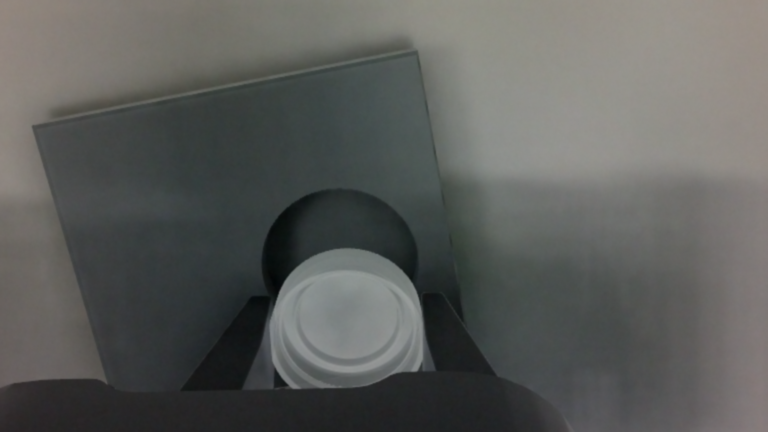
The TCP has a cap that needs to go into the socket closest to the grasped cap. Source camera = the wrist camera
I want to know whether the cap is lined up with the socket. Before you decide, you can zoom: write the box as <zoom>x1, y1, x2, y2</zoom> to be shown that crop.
<zoom>120, 62, 490, 432</zoom>
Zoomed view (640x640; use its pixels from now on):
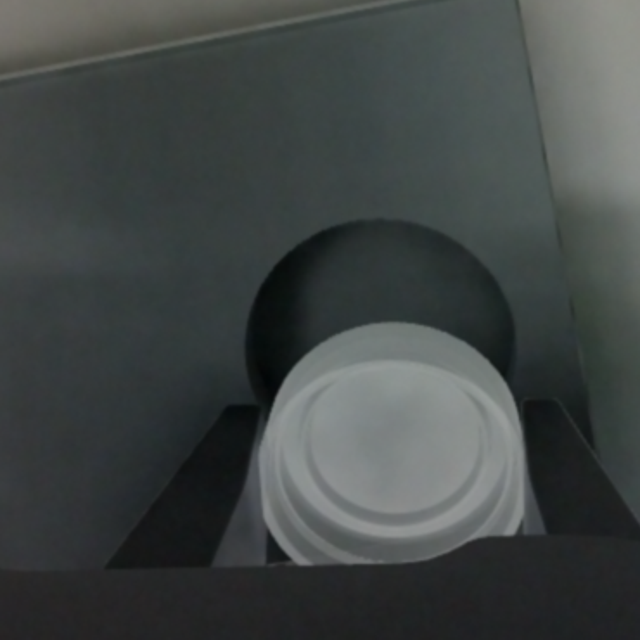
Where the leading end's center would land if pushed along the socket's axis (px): (396, 422)
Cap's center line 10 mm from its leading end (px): (392, 476)
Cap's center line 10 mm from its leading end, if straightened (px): (393, 465)
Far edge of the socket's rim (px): (369, 478)
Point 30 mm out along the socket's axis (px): (370, 442)
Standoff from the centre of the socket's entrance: 3.7 mm
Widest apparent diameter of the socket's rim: 272 px
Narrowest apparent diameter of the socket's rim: 258 px
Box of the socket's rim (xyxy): [244, 218, 516, 478]
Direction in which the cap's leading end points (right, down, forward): [-0.01, -0.37, 0.93]
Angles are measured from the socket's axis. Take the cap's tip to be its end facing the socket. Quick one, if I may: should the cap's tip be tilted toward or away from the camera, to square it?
Away
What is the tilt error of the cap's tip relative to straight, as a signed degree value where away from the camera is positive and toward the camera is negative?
-8°
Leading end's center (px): (395, 433)
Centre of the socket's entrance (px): (381, 351)
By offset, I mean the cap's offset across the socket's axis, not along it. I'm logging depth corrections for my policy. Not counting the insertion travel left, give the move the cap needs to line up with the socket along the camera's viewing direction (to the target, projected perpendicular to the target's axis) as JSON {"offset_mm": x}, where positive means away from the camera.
{"offset_mm": -8.8}
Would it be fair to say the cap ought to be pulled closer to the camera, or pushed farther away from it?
pulled
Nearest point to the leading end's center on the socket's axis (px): (379, 361)
